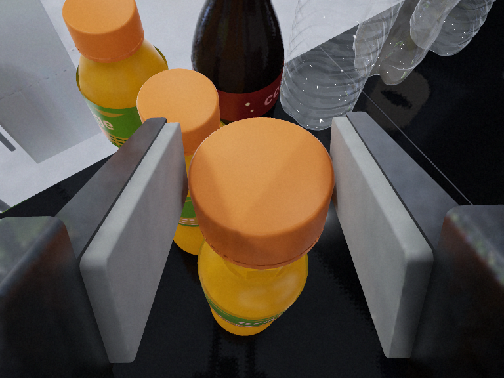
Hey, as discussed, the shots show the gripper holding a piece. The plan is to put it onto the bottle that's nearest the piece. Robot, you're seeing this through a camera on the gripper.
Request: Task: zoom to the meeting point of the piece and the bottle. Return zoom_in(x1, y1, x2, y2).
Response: zoom_in(120, 50, 390, 320)
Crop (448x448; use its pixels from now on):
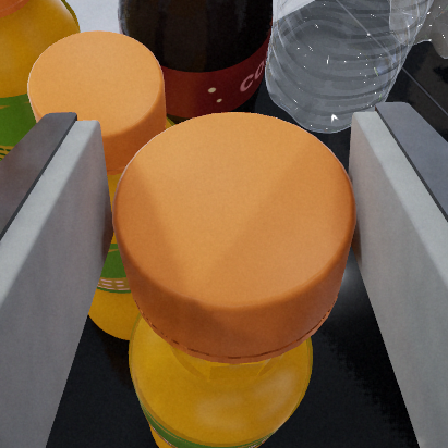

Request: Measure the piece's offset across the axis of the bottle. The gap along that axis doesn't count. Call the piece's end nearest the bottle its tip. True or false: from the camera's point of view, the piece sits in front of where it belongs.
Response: True

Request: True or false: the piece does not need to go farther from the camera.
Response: False

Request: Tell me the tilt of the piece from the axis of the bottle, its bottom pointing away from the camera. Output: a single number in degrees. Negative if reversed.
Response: -7

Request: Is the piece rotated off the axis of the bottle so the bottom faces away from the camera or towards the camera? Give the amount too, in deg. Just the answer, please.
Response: 7 deg towards

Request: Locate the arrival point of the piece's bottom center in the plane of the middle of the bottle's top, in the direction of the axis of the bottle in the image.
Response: (221, 327)

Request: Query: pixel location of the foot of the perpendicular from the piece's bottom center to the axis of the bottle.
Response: (247, 236)

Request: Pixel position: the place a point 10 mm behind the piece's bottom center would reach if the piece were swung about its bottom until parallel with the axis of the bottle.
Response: (240, 238)

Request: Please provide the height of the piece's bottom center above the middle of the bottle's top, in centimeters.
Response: 3.52

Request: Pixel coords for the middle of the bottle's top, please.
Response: (231, 305)

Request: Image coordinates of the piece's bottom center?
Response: (234, 264)

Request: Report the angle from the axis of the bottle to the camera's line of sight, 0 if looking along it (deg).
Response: 18

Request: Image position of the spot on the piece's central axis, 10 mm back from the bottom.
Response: (234, 229)

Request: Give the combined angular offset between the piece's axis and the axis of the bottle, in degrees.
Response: 9
